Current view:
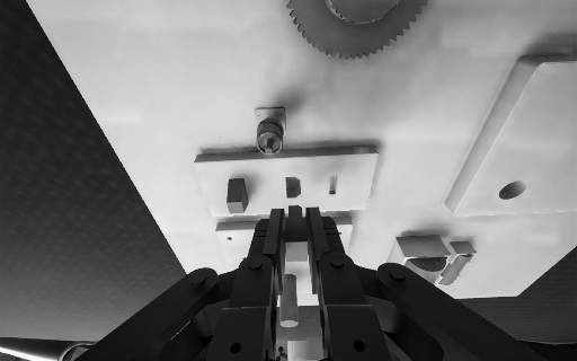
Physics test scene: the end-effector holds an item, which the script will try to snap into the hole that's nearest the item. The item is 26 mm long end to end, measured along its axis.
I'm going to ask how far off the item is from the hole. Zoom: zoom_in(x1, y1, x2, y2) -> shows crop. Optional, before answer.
zoom_in(220, 170, 340, 290)
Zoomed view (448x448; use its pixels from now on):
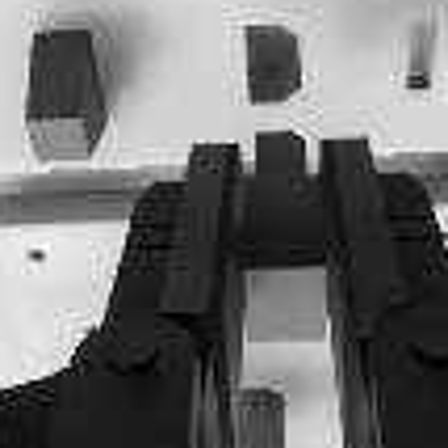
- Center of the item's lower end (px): (281, 163)
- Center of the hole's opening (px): (274, 65)
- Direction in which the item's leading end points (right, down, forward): [0.00, -0.70, 0.72]
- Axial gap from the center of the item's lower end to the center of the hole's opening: 20.8 mm
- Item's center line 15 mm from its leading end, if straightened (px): (285, 235)
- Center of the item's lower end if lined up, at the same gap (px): (279, 147)
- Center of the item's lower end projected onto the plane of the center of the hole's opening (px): (275, 81)

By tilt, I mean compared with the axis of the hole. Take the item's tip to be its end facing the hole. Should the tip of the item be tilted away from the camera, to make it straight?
Yes

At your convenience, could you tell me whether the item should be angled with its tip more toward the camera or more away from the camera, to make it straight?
Away

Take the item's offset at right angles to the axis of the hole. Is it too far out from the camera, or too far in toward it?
Too far out from the camera, 3.8 mm.
